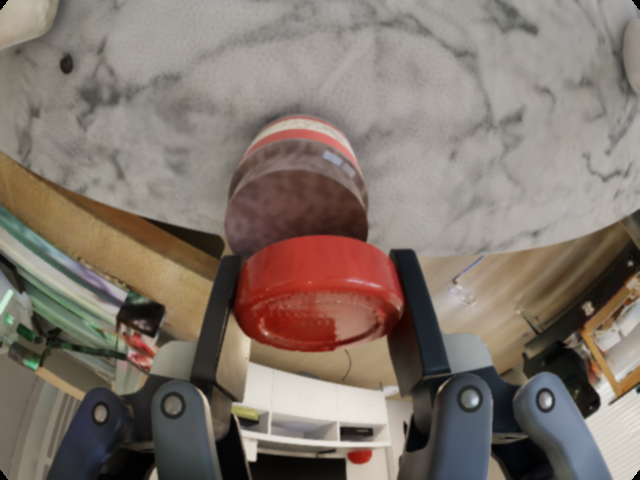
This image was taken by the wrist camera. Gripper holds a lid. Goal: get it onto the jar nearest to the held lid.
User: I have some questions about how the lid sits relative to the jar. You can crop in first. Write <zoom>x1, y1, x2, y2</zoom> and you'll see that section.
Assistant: <zoom>150, 60, 490, 400</zoom>
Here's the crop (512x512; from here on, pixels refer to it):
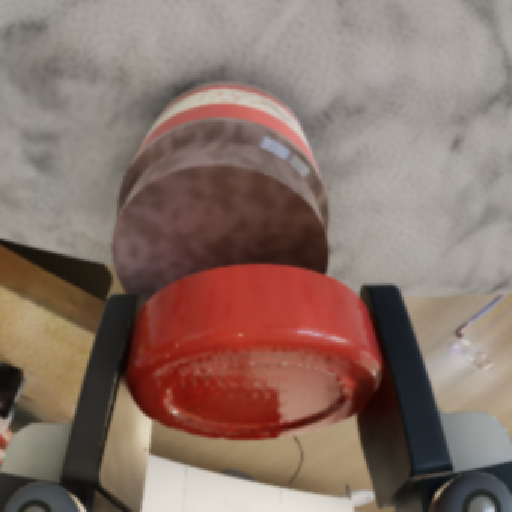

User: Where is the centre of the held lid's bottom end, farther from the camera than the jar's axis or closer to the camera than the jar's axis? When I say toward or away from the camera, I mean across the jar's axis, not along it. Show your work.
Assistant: Leading end at [252, 341], jar at [219, 265]
Gap along the axis ≈ 7.7 mm
Pushed straight on, it lands at [252, 312]
Its miss has a component of 45.4 px farther from the camera
Scale that way ≈ 3.92 px/mm
Offset = 45.4 / 3.92 = 11.6 mm
Answer: Farther

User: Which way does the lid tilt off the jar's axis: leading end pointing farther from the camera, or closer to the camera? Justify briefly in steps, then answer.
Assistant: Leading end at [252, 341]
10 mm back along its center line: [255, 390]
If it were straight, that would be at [253, 385]
The difference has a component of 5.8 px farther from the camera
At about 3.27 px/mm, that's 5.8 / 3.27 = 1.8 mm
Its rear end leans asin(1.8 / 10) = 10° that way, so its leading end points closer to the camera
Answer: Closer

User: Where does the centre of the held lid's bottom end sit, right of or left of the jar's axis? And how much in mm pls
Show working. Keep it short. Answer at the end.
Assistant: Leading end at [252, 341], jar at [219, 265]
Gap along the axis ≈ 7.7 mm
Pushed straight on, it lands at [252, 312]
Its miss has a component of 33.9 px right
Scale that way ≈ 5.27 px/mm
Offset = 33.9 / 5.27 = 6.4 mm
Answer: Right, 6.4 mm
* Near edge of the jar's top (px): [218, 163]
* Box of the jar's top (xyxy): [111, 165, 329, 338]
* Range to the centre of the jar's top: 7.4 cm
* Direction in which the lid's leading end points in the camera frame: [-0.04, -0.76, 0.65]
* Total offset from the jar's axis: 13.2 mm
